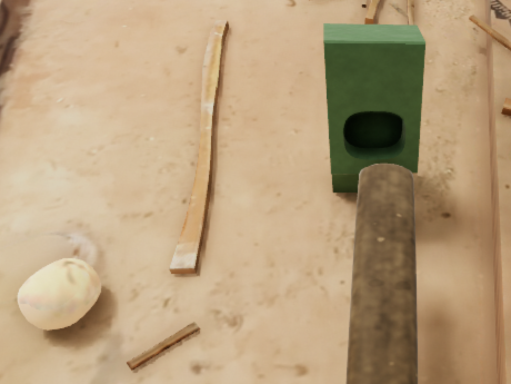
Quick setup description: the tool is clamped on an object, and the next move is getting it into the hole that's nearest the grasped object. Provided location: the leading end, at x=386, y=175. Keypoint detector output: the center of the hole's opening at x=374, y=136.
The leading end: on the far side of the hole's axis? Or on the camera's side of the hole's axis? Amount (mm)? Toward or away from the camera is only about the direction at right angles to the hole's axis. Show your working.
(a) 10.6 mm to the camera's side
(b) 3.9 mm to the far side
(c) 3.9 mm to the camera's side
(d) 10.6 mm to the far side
Leading end at x=386, y=175, hole at x=374, y=136
Gap along the axis ≈ 34.1 mm
Pushed straight in, it lands at x=380, y=143
Its miss has a component of 7.7 px away from the camera
Scale that way ≈ 1.98 px/mm
Offset = 7.7 / 1.98 = 3.9 mm
Final answer: b
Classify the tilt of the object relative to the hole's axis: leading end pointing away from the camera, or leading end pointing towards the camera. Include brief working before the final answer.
If it were straight, the object would be seen about 27° from end-on
It's seen about 45° from end-on
Its rear end leans 45 - 27 = 18° away from the camera, so its leading end points towards the camera
Final answer: towards
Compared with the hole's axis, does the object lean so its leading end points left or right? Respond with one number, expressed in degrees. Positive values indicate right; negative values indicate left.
9
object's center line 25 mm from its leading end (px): x=385, y=219
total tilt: 20°
